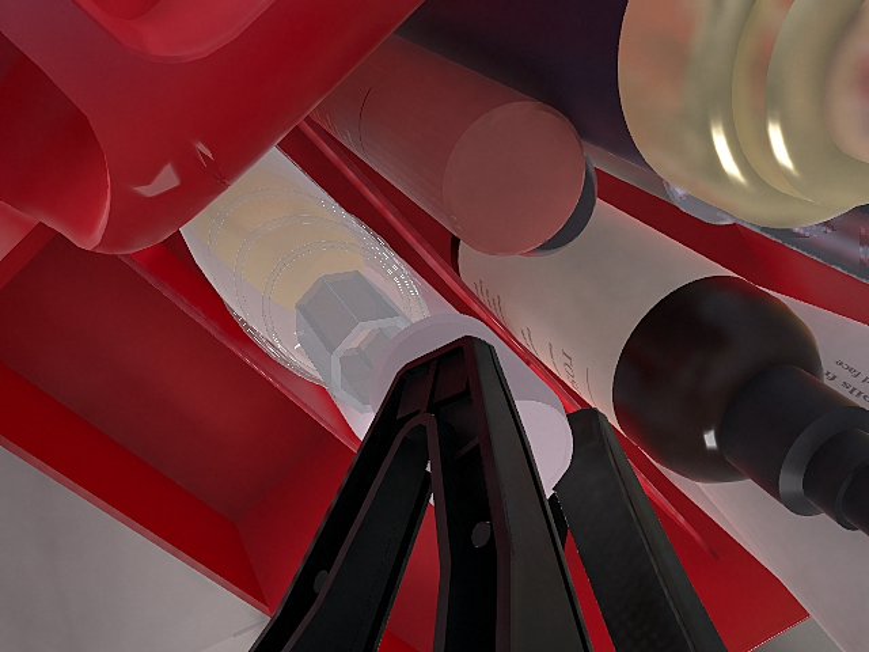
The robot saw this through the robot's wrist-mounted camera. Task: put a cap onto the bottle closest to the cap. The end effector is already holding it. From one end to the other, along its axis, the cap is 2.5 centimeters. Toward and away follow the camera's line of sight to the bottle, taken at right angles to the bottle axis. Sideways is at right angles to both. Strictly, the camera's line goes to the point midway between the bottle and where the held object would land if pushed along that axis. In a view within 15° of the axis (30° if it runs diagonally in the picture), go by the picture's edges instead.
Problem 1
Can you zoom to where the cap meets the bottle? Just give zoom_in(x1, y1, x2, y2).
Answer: zoom_in(260, 240, 520, 500)
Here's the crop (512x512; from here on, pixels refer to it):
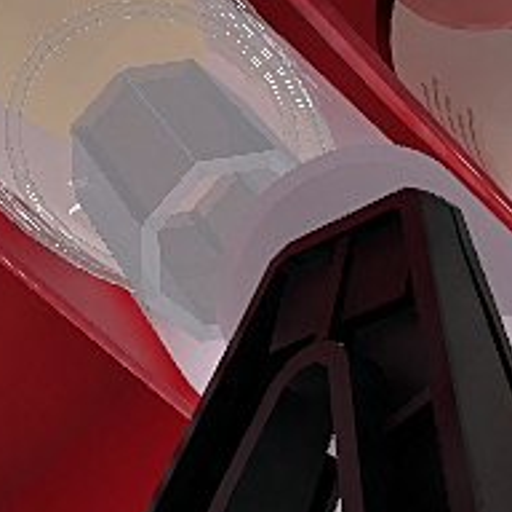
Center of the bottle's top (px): (237, 247)
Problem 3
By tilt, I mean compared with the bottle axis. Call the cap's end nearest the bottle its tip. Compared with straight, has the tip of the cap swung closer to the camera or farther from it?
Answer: closer
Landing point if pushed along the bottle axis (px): (301, 217)
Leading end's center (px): (348, 272)
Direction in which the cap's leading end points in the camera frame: [-0.38, -0.44, 0.81]
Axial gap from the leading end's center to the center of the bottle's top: 9.7 mm
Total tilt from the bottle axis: 3 degrees
